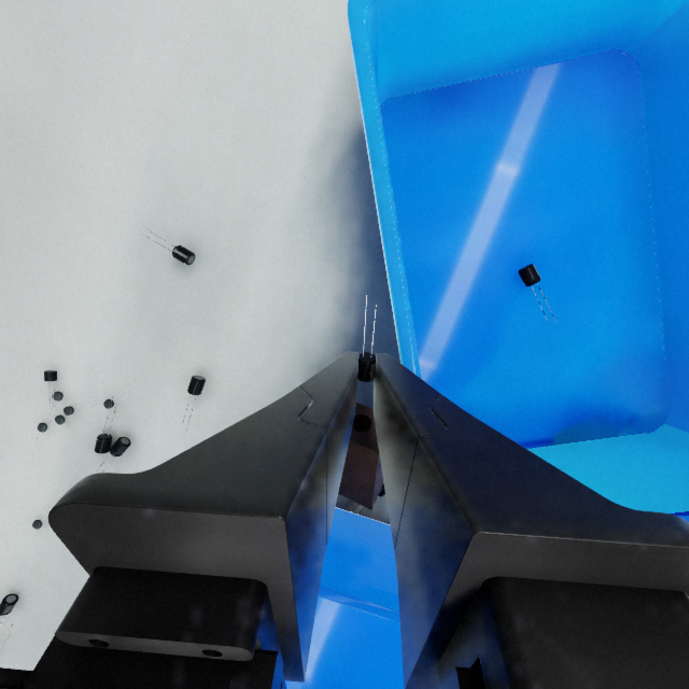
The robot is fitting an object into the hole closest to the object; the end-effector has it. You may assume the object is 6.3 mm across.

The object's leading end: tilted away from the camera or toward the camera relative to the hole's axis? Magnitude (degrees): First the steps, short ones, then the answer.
If it were straight, the object would be seen about 45° from end-on
It's seen about 52° from end-on
Its back end leans 52 - 45 = 7° away from the camera, so its leading end points toward the camera
So: 7° toward

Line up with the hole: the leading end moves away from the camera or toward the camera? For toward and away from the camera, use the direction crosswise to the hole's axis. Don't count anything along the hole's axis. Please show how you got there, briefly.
Leading end at [365, 377], hole at [361, 423]
Gap along the axis ≈ 21.8 mm
Pushed straight in, it lands at [362, 419]
Its miss has a component of 3.4 px away from the camera
Scale that way ≈ 2.23 px/mm
Offset = 3.4 / 2.23 = 1.5 mm
So: toward

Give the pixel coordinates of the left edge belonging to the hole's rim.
[350, 422]

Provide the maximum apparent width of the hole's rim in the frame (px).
21

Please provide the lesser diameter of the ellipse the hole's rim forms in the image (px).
17

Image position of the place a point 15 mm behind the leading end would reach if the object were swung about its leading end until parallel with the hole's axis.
[368, 341]

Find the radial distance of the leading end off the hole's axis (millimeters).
1.6
